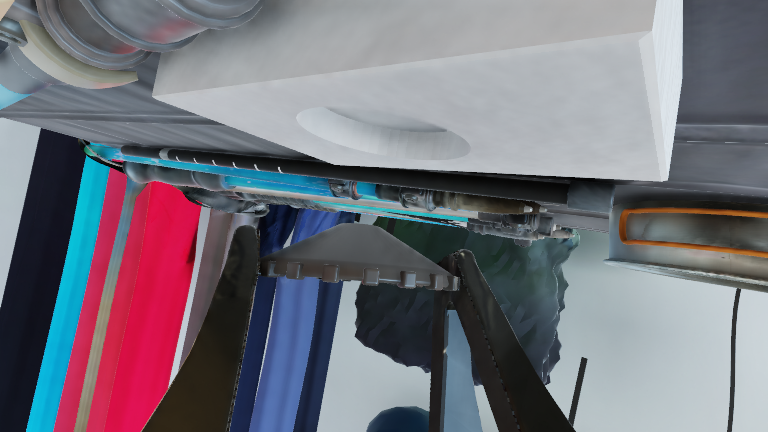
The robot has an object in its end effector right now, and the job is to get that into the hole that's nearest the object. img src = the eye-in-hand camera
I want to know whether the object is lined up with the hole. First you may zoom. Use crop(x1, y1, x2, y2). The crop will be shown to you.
crop(260, 0, 570, 310)
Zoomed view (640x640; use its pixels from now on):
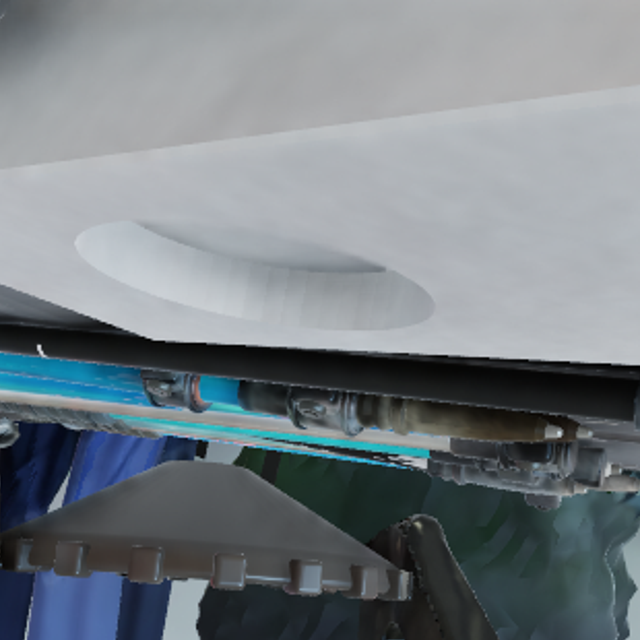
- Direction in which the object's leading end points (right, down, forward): [0.08, -0.98, 0.16]

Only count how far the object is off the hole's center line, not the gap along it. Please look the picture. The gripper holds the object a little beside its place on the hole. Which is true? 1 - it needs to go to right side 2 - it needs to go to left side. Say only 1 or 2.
1

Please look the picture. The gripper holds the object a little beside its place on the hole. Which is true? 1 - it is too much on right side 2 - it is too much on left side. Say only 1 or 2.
2
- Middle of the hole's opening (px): (255, 284)

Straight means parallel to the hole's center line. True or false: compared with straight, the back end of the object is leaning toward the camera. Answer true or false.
true

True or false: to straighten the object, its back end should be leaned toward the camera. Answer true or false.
false

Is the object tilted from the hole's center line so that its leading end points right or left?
Left

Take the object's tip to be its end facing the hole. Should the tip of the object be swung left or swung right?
It should be swung right.
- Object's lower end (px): (206, 467)
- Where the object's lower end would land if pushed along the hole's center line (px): (240, 281)
